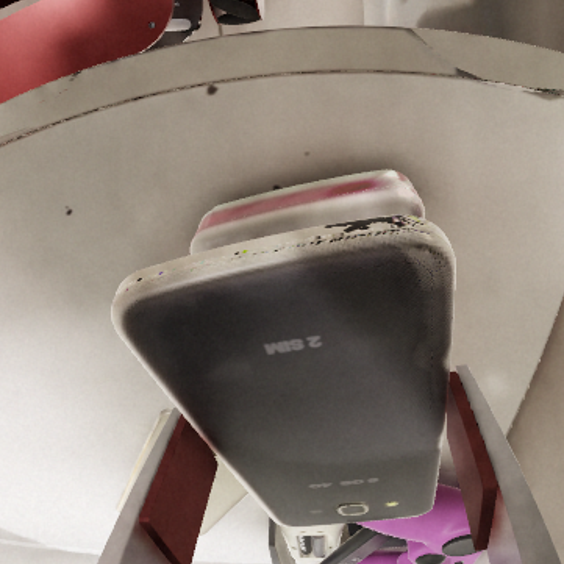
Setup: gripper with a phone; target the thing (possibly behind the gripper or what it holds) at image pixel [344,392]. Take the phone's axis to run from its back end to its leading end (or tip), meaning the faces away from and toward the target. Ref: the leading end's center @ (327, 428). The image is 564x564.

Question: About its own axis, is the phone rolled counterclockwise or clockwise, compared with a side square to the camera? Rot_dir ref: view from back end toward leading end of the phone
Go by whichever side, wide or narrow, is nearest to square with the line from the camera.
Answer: counterclockwise

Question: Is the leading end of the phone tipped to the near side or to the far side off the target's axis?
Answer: near side

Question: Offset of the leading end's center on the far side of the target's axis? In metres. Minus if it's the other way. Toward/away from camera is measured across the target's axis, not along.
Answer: -0.0188
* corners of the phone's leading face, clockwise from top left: (101, 279), (449, 205), (431, 498), (279, 513)
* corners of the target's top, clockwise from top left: (192, 251), (415, 204), (429, 475), (306, 490)
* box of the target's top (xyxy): [192, 204, 429, 490]
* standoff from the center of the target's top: 0.0320 m
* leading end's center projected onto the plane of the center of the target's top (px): (325, 358)
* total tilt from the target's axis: 6.6°
